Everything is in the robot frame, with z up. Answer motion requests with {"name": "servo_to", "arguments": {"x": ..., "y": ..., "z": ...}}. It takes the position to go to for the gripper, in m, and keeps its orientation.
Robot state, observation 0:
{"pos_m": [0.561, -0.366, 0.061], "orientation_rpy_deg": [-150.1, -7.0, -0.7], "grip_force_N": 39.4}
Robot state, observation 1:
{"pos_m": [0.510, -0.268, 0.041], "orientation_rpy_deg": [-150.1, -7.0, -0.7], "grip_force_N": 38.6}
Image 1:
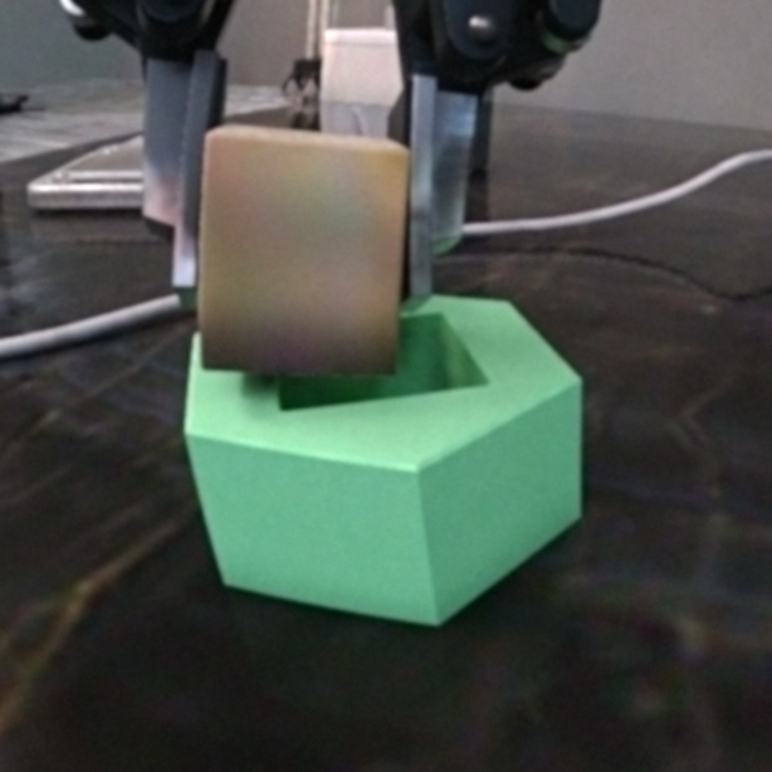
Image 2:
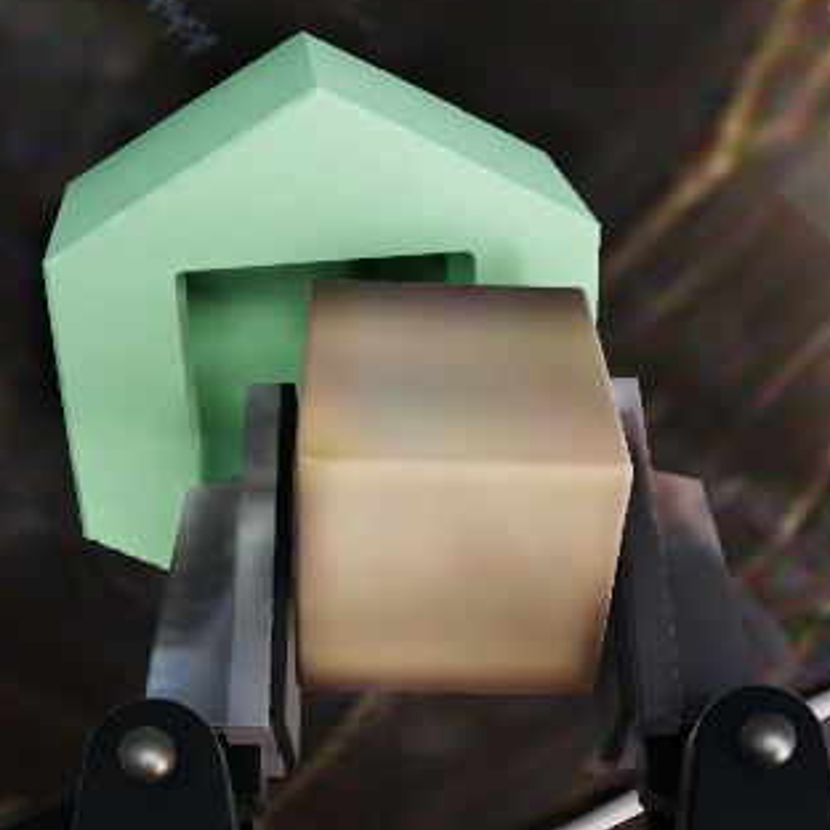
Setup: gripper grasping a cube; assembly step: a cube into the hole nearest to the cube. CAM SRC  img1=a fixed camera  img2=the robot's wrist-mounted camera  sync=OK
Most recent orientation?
[-150.1, -7.0, -0.7]
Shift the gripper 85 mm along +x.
{"name": "servo_to", "arguments": {"x": 0.595, "y": -0.268, "z": 0.041}}
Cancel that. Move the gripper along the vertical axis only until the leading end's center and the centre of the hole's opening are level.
{"name": "servo_to", "arguments": {"x": 0.510, "y": -0.268, "z": 0.038}}
